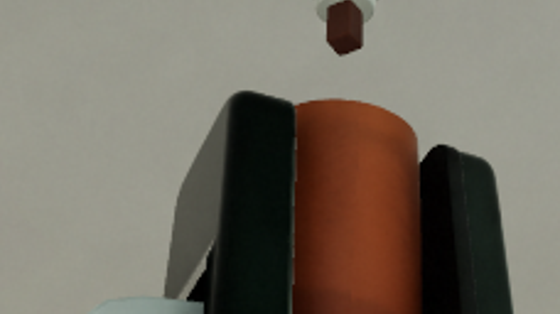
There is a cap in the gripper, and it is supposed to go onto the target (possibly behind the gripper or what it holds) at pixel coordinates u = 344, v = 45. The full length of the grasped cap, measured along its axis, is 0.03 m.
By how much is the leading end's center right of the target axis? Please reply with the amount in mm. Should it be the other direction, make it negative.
0
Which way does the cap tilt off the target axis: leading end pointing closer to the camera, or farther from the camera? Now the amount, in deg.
4.8° closer
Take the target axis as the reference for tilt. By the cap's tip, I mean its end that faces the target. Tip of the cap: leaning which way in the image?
Right
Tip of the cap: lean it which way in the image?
Left
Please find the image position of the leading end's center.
[340, 139]
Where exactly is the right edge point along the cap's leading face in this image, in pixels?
[418, 144]
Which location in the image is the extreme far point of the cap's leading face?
[340, 177]
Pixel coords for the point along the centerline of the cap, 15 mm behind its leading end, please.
[332, 260]
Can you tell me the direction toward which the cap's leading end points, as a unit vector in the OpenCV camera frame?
[0.05, -0.76, 0.64]
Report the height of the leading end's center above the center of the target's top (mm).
15
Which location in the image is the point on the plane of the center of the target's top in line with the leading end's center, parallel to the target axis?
[342, 45]
